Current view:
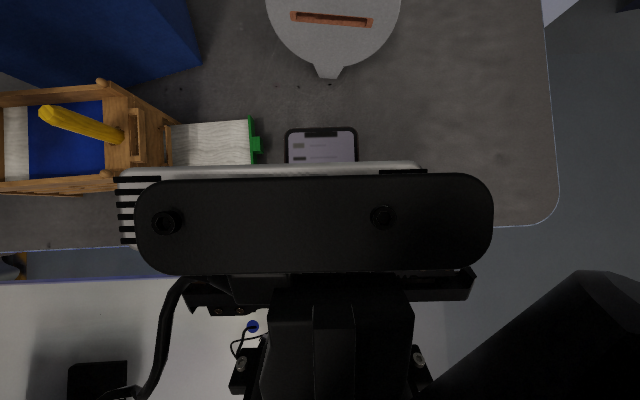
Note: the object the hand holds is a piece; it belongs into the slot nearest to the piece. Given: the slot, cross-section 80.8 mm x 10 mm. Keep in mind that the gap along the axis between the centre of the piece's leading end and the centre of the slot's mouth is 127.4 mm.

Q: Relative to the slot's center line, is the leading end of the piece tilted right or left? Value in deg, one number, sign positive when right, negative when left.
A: -7

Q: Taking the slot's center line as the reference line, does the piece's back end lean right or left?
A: Right

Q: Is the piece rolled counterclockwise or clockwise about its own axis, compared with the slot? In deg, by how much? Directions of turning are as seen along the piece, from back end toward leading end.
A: 1 degree counterclockwise

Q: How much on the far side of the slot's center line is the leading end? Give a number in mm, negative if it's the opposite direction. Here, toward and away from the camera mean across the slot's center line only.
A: -5

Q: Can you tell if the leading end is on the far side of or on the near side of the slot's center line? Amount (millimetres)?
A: 5 mm to the near side
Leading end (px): [320, 128]
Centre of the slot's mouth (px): [331, 19]
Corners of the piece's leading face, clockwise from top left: [288, 127], [353, 125], [351, 129], [289, 130]
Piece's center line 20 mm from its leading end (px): [321, 146]
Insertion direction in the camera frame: [0.09, -1.00, 0.04]
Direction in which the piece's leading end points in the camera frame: [-0.03, -1.00, 0.05]
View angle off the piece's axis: 66 degrees
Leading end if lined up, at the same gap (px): [321, 130]
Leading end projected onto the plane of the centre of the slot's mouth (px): [331, 15]
